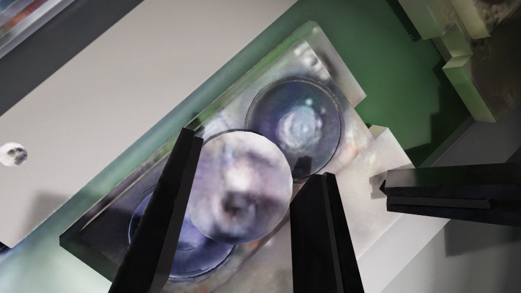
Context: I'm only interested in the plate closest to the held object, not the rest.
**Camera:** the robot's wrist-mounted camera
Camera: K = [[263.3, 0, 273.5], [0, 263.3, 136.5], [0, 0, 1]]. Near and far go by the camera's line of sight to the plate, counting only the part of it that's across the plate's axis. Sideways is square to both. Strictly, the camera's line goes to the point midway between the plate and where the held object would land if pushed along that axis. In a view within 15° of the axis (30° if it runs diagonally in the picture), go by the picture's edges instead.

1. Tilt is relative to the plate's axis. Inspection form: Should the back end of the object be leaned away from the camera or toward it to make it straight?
The back end should be leaned 9° away from the camera.

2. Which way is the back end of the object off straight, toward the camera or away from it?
Toward the camera, by 9°.

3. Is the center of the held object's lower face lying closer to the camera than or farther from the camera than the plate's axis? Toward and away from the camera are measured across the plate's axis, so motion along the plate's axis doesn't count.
closer

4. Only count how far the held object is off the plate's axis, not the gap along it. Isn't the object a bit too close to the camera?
Yes

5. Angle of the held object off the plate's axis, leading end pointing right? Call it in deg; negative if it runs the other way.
-11

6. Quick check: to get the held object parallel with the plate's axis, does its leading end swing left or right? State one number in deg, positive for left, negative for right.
-11

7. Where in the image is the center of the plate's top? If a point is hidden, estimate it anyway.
(244, 181)

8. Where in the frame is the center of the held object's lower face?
(241, 186)

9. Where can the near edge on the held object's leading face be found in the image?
(217, 136)

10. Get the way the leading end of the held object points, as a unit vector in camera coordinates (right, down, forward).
[-0.37, 0.07, 0.93]

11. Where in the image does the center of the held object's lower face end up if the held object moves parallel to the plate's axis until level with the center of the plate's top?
(237, 177)
